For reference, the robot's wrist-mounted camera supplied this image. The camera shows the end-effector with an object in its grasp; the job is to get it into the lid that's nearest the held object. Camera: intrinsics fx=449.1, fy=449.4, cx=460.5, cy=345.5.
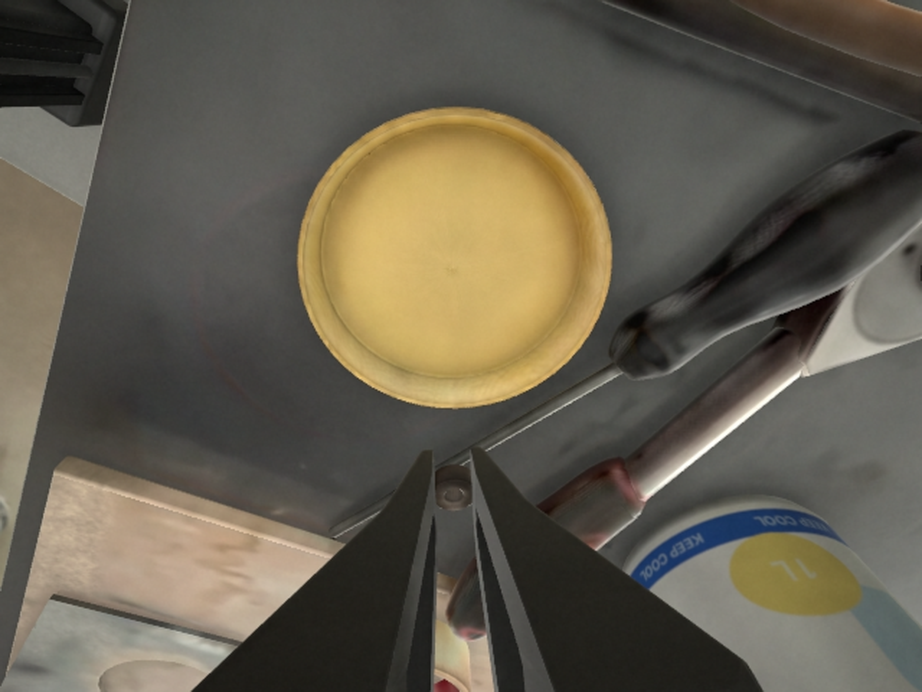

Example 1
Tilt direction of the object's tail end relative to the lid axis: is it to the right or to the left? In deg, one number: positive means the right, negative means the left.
0

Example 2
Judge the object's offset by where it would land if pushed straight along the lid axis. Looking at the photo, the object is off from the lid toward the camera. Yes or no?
No

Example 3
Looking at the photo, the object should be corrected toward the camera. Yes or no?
Yes

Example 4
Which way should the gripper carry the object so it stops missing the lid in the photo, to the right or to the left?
It should carry it to the right.
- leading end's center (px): (453, 478)
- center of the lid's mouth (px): (457, 283)
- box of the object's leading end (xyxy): [431, 462, 474, 493]
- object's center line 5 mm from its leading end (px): (453, 493)
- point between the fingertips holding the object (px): (452, 467)
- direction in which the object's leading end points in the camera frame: [-0.06, -0.51, 0.86]
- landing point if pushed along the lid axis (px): (449, 395)
